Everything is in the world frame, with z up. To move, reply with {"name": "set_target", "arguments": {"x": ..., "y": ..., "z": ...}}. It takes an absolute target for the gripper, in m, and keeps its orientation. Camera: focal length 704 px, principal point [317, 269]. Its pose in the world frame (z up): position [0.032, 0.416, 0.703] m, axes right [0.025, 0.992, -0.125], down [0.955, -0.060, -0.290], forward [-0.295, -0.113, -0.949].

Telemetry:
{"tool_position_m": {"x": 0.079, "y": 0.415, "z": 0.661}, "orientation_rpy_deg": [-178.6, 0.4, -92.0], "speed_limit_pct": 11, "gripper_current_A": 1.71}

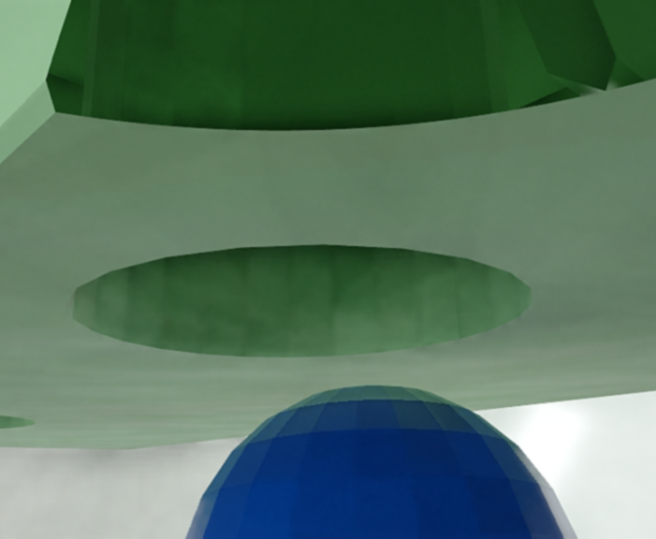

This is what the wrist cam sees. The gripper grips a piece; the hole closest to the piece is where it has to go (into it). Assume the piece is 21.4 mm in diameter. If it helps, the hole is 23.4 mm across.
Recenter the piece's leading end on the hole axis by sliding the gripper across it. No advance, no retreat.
{"name": "set_target", "arguments": {"x": 0.079, "y": 0.412, "z": 0.667}}
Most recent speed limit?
11%
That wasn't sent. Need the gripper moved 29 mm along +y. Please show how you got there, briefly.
Now at {"x": 0.079, "y": 0.415, "z": 0.661}
Move by {"x": 0.000, "y": 0.029, "z": 0.000}
x: 0.079 + 0.000 = 0.079
y: 0.415 + 0.029 = 0.444
z: 0.661 + 0.000 = 0.661
Answer: {"name": "set_target", "arguments": {"x": 0.079, "y": 0.444, "z": 0.661}}
